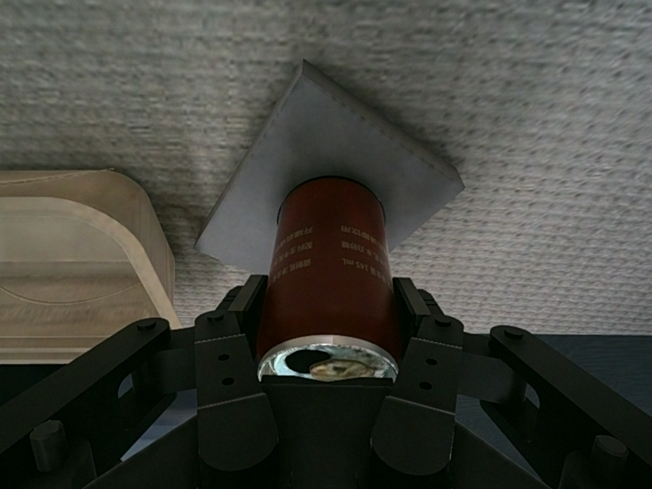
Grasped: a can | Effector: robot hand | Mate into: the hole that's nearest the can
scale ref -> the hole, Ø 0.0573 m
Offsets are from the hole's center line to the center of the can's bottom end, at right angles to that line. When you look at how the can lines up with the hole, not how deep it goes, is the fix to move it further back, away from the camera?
Yes
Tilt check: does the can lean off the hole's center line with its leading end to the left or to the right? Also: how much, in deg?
Right, 1°
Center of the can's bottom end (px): [331, 218]
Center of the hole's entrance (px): [331, 224]
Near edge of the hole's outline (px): [330, 179]
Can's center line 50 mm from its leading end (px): [329, 294]
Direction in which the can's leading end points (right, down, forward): [0.02, -0.69, 0.72]
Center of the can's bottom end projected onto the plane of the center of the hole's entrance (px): [331, 216]
